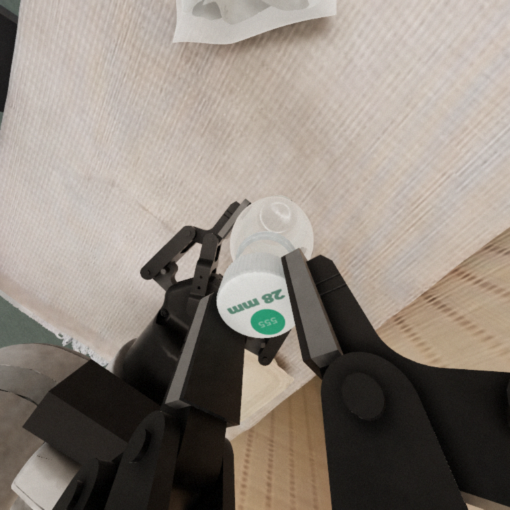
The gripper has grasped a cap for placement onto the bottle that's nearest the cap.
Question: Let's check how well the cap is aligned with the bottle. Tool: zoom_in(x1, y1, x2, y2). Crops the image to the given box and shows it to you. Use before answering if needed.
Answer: zoom_in(200, 210, 340, 350)
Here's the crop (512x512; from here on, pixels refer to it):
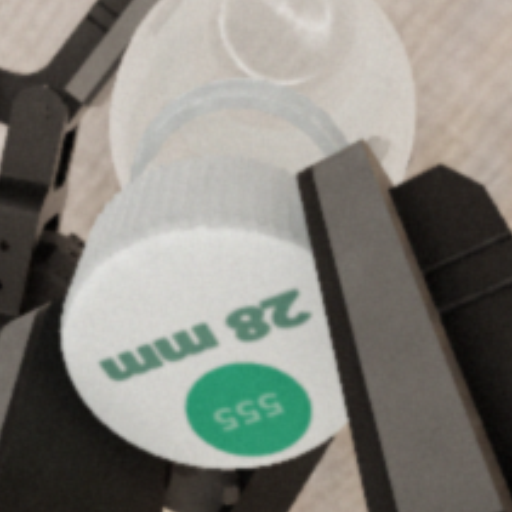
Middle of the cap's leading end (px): (222, 278)
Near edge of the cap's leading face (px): (257, 156)
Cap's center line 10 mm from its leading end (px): (216, 338)
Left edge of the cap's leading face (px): (86, 248)
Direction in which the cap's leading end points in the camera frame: [0.08, -0.44, 0.89]
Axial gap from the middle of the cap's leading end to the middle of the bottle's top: 5 mm
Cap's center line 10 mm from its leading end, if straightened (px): (210, 325)
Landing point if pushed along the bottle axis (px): (227, 258)
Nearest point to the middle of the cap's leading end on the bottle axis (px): (225, 260)

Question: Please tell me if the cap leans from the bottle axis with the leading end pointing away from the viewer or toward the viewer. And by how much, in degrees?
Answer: 8° toward

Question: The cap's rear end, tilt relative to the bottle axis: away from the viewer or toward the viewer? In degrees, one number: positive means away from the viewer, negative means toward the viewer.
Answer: 8

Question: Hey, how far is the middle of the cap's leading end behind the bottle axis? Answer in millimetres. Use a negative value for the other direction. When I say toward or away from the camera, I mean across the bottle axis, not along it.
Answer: 2

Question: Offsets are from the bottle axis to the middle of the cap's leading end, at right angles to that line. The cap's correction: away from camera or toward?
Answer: Toward the camera.
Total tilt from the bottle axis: 9°
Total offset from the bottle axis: 2 mm
